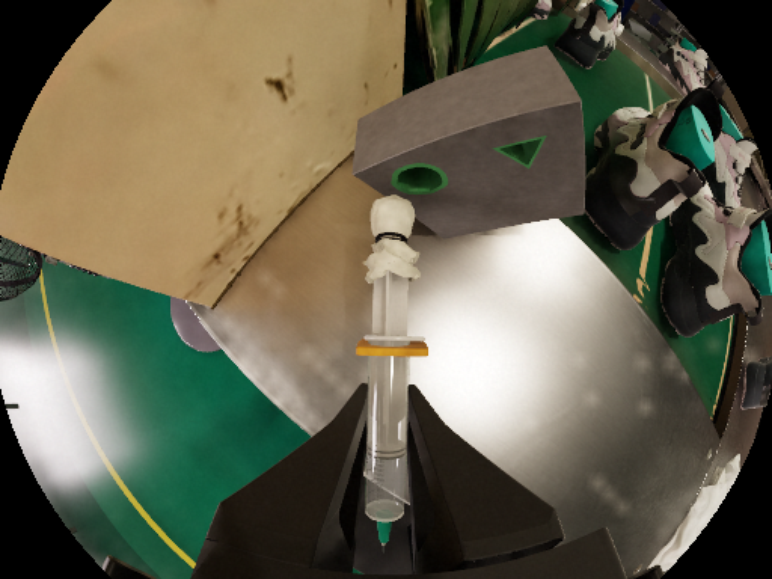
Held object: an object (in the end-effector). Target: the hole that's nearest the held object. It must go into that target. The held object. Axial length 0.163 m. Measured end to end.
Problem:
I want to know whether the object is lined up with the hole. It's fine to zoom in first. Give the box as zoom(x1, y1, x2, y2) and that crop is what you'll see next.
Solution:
zoom(230, 80, 520, 370)
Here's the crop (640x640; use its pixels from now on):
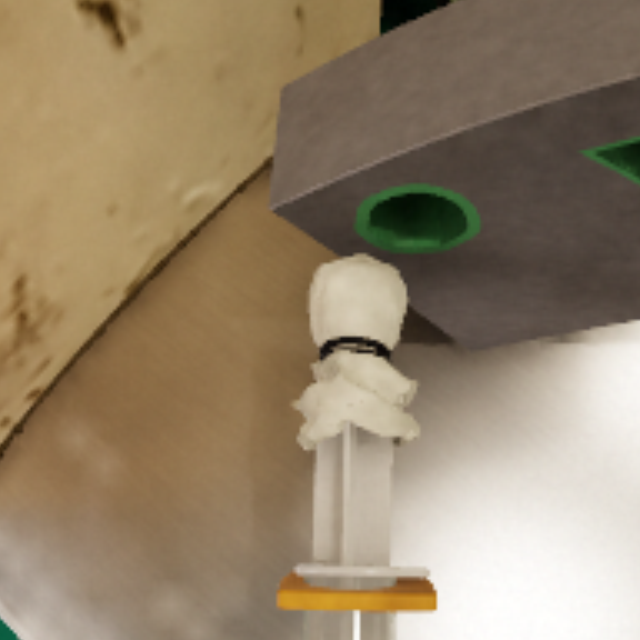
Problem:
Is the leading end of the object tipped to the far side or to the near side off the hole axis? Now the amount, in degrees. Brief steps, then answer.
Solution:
If it were straight, the object would be seen about 60° from end-on
It's seen about 60° from end-on
Its tail end leans 60 - 60 = 0°
Final answer: 0 degrees
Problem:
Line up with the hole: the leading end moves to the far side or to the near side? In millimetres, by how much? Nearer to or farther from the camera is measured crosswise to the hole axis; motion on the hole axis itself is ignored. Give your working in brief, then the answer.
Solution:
Leading end at [359, 266], hole at [418, 222]
Gap along the axis ≈ 7.9 mm
Pushed straight in, it lands at [359, 233]
Its miss has a component of 11.3 px to the far side
Scale that way ≈ 2.67 px/mm
Offset = 11.3 / 2.67 = 4.2 mm
Final answer: 4.2 mm to the near side
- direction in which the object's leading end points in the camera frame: [0.02, -0.98, 0.20]
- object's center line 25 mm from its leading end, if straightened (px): [357, 383]
